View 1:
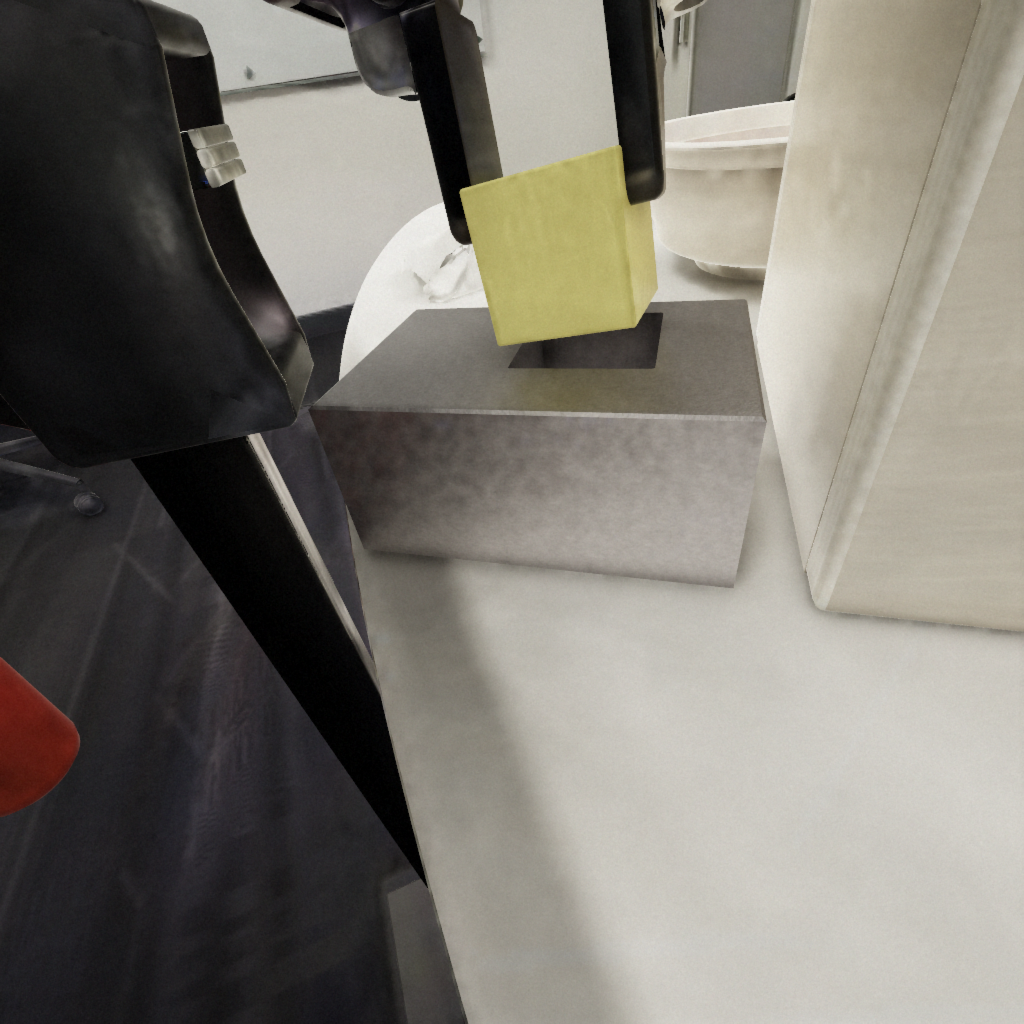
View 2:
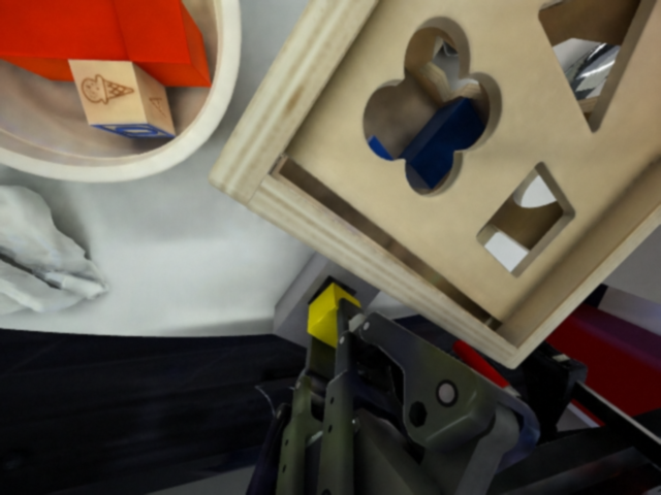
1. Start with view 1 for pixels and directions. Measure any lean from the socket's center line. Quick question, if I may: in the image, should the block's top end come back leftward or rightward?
It should come back 7° rightward.
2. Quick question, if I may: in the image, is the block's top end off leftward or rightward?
It is off 7° leftward.
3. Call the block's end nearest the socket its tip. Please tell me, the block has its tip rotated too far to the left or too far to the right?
Too far to the right.
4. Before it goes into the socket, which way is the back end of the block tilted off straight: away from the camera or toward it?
The back end is tilted 7° away from the camera.
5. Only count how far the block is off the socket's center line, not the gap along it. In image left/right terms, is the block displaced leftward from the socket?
Yes
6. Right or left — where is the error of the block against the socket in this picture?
Left
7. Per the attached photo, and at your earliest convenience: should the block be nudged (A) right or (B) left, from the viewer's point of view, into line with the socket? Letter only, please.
A
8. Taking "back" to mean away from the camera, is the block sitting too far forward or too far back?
too far forward
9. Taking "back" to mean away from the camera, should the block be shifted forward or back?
back
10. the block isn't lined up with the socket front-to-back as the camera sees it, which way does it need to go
back, away from the camera
